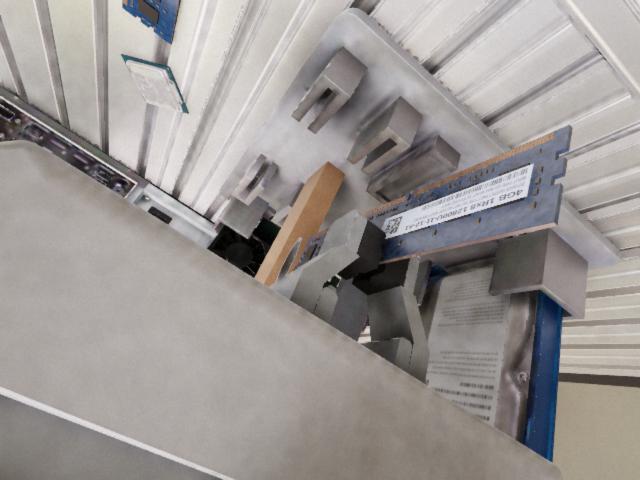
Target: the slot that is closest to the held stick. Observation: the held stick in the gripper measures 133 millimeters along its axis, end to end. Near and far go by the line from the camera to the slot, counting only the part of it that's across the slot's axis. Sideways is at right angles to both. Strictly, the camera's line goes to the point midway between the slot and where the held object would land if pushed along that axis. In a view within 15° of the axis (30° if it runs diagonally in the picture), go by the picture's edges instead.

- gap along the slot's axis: 10.6 mm
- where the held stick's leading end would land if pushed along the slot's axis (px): x=291, y=263
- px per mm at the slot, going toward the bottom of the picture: 1.8
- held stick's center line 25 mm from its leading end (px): x=323, y=251
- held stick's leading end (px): x=300, y=259
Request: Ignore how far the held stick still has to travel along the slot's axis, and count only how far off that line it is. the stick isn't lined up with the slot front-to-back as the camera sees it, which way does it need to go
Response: forward, toward the camera
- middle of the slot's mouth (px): x=288, y=262
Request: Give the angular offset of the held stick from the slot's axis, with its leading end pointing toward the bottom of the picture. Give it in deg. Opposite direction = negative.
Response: -4
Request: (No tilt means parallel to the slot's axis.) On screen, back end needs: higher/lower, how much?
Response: Higher, 4°
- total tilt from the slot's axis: 4 degrees
